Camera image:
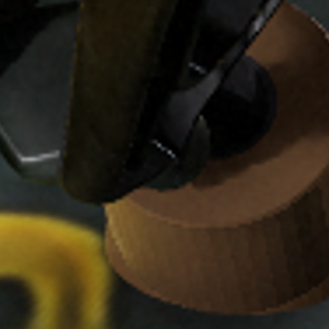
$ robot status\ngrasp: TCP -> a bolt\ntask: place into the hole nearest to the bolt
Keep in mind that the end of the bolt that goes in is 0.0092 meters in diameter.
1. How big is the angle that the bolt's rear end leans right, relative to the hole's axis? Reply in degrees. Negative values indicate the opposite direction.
-14

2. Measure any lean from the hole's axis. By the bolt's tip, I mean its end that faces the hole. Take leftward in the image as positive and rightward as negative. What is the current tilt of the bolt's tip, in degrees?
-14°

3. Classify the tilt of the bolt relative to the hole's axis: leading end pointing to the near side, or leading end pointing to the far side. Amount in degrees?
Far side, 14 degrees

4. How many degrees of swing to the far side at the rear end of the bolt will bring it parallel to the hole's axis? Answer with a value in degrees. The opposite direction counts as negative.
+14

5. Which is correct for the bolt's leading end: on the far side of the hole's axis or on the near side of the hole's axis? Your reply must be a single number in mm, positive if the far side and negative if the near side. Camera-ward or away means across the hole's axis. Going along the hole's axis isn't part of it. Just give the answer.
-6

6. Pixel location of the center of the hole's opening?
(215, 104)

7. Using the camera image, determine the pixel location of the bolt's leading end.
(168, 146)

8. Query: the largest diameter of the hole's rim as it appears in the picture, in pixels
111 px

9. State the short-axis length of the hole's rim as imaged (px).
96 px

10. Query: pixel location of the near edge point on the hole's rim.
(227, 151)

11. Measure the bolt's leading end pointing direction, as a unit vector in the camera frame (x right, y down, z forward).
[0.36, 0.12, 0.92]

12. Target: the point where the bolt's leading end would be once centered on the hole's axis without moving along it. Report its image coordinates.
(211, 85)

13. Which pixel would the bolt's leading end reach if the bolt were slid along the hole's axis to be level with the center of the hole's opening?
(172, 164)
